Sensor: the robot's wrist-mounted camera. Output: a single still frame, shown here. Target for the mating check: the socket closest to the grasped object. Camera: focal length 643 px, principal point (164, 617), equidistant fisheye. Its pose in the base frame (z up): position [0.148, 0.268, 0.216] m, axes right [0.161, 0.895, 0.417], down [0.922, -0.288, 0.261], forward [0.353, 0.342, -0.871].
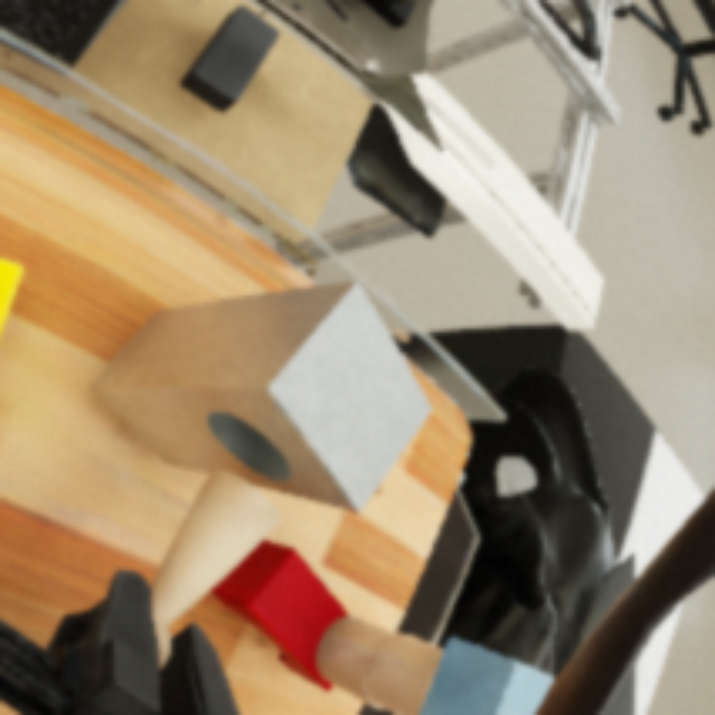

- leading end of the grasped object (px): (246, 496)
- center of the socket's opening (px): (248, 447)
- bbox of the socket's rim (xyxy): [207, 411, 291, 481]
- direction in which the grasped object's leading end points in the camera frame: [0.61, -0.79, 0.05]
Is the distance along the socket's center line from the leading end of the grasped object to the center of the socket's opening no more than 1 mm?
no
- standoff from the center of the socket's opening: 10 mm
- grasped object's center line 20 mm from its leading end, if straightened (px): (202, 552)
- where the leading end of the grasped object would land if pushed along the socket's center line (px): (266, 470)
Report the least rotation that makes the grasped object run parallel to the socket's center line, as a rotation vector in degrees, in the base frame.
[0, 0, -1]
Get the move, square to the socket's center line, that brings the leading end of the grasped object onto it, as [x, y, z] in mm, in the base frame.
[-7.7, -5.8, 1.9]
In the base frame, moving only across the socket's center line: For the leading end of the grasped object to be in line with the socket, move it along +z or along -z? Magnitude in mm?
2 mm +z
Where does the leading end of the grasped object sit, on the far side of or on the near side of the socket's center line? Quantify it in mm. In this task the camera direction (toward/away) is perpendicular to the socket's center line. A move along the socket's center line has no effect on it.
Hard to tell from this view: somewhere between 3 mm to the far side and 15 mm to the far side. I'd look again from closer, or from another side.
